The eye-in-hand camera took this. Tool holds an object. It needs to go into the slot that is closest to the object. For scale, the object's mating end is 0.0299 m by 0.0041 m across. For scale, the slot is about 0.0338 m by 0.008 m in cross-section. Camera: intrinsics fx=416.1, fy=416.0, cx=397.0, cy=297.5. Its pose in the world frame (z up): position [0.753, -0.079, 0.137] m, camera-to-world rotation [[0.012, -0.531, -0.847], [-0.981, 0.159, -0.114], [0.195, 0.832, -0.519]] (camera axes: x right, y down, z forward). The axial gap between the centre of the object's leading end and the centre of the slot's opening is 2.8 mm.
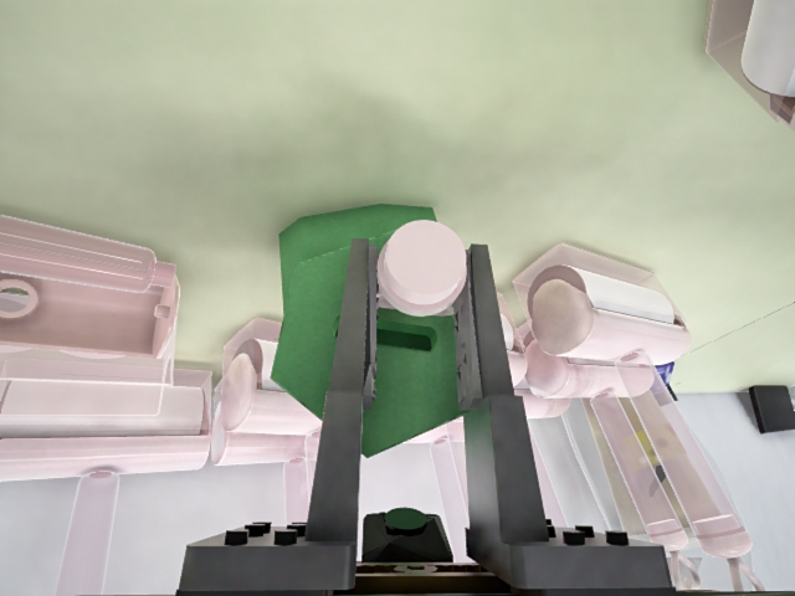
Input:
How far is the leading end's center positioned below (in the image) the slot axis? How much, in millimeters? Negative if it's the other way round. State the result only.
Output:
-7.8
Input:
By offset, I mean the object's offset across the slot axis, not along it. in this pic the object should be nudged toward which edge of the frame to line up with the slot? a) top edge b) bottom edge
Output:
b
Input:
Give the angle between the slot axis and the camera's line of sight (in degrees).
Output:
13°
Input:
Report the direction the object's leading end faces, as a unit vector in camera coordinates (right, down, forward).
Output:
[-0.07, 0.32, 0.94]
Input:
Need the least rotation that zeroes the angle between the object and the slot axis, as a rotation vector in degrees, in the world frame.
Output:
[0, -1, 1]
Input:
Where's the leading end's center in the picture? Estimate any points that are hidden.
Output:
x=409, y=307
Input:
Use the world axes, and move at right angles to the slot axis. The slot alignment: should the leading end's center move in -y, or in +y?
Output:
+y
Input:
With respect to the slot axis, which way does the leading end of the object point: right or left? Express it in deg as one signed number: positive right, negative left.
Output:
0
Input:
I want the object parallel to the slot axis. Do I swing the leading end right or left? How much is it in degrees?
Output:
0°
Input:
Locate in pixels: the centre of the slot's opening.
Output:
x=385, y=332
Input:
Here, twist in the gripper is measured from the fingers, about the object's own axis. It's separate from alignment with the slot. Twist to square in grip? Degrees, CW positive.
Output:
-7°
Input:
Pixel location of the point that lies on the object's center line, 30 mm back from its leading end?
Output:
x=421, y=271
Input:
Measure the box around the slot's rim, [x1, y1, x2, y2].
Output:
[332, 315, 437, 350]
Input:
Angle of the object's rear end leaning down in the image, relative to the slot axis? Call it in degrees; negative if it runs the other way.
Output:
-1
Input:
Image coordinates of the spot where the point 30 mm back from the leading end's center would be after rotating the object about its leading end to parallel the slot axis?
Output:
x=420, y=273
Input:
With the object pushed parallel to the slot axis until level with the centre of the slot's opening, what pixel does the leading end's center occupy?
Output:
x=408, y=309
